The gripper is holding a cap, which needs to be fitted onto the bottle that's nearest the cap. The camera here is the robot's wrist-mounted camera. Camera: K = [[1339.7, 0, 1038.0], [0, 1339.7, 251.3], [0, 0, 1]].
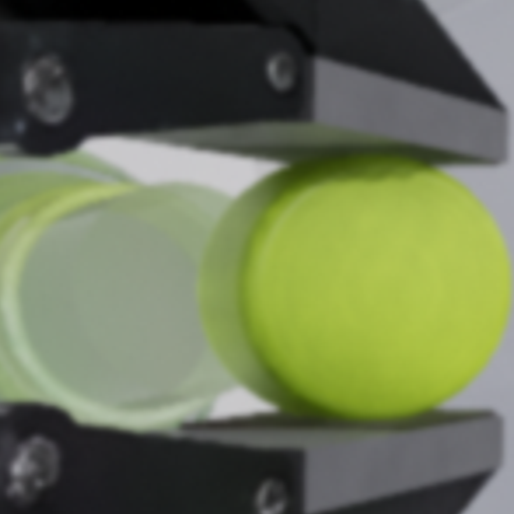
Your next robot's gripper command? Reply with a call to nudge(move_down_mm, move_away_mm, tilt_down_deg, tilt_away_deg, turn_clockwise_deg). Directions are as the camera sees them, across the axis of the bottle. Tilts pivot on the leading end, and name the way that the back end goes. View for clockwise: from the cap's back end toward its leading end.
nudge(-4.2, -4.7, -5, 16, 0)
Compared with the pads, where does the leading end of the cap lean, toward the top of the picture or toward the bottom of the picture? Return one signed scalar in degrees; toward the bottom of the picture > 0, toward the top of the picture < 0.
0
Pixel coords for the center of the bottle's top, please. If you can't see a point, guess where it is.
(192, 289)
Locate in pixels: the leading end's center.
(343, 287)
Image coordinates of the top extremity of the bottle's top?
(156, 182)
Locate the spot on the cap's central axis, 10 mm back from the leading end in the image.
(381, 287)
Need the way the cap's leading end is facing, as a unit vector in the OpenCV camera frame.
[-0.76, 0.02, 0.65]
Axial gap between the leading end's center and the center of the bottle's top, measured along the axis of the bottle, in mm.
19 mm
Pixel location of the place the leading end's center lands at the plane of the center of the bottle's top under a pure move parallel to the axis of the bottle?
(240, 313)
